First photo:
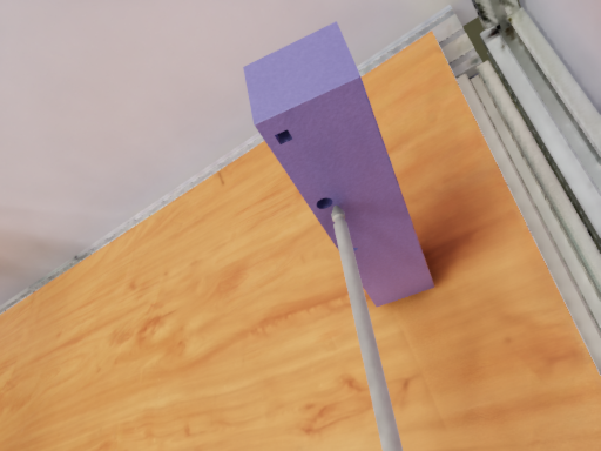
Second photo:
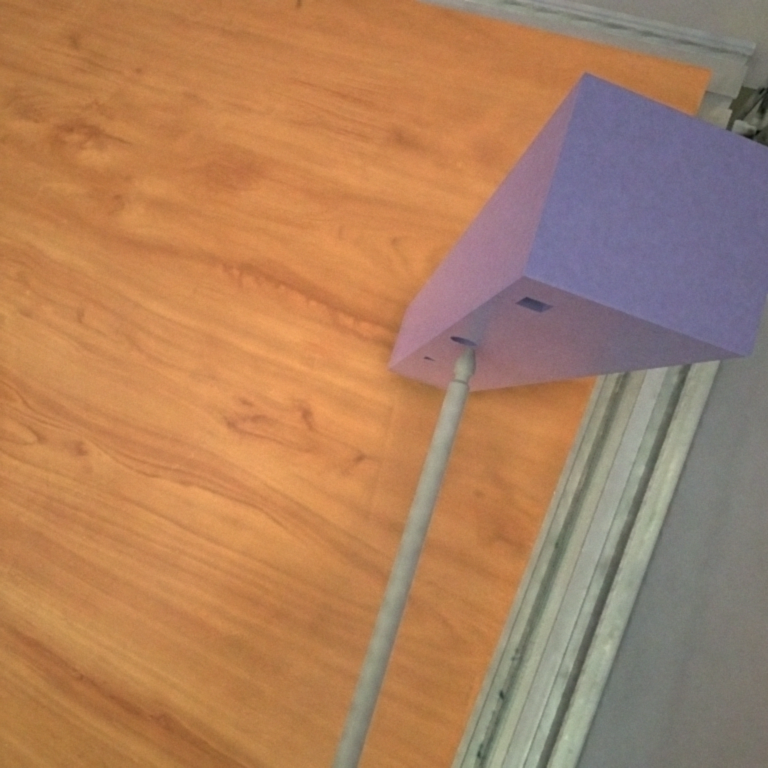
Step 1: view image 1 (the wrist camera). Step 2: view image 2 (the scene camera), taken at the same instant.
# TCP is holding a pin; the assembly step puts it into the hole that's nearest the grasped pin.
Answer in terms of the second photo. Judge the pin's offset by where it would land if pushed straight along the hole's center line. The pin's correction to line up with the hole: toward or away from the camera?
Toward
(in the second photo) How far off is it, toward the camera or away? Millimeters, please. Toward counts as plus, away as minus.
-5.9 mm
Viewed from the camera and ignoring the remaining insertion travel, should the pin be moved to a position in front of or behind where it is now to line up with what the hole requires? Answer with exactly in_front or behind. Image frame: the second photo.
in_front
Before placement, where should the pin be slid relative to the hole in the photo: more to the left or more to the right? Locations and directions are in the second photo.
It should be slid more to the left.
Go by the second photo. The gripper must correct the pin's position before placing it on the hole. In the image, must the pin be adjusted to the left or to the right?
To the left
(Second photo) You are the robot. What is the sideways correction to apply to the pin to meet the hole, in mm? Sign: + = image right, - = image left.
-2.7 mm
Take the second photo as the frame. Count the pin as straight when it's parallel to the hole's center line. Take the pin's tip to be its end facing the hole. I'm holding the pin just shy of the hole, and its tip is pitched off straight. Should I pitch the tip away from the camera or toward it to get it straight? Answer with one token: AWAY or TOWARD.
TOWARD
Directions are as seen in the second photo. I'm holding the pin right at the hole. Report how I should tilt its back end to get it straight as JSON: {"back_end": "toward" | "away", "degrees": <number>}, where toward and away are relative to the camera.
{"back_end": "away", "degrees": 7.7}
